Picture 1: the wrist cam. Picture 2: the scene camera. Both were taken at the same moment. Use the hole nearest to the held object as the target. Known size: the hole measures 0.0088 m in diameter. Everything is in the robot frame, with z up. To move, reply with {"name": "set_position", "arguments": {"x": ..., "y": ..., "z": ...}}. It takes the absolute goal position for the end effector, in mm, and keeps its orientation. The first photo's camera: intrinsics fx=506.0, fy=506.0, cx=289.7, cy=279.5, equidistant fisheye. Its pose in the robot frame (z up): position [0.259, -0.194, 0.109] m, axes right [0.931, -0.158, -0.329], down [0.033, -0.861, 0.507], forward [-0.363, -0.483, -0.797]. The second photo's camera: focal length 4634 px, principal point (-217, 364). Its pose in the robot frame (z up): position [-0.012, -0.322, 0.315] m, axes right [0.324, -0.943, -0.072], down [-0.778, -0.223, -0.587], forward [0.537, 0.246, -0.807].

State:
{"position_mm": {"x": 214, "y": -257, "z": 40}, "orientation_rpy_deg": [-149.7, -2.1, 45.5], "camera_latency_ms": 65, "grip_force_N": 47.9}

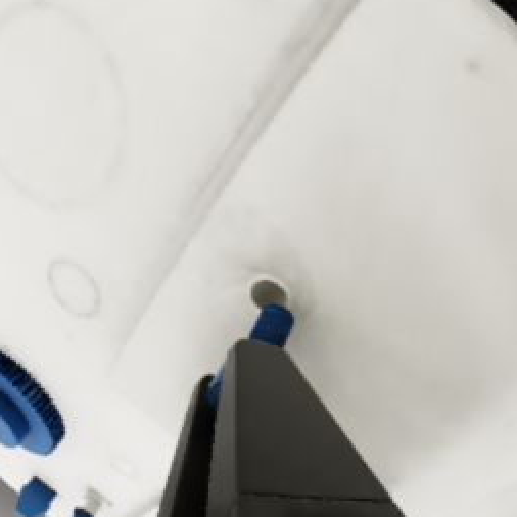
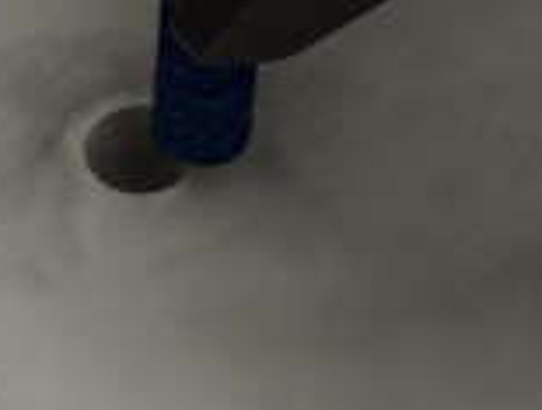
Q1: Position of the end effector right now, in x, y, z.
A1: {"x": 214, "y": -257, "z": 40}
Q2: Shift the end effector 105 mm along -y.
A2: {"name": "set_position", "arguments": {"x": 214, "y": -362, "z": 40}}
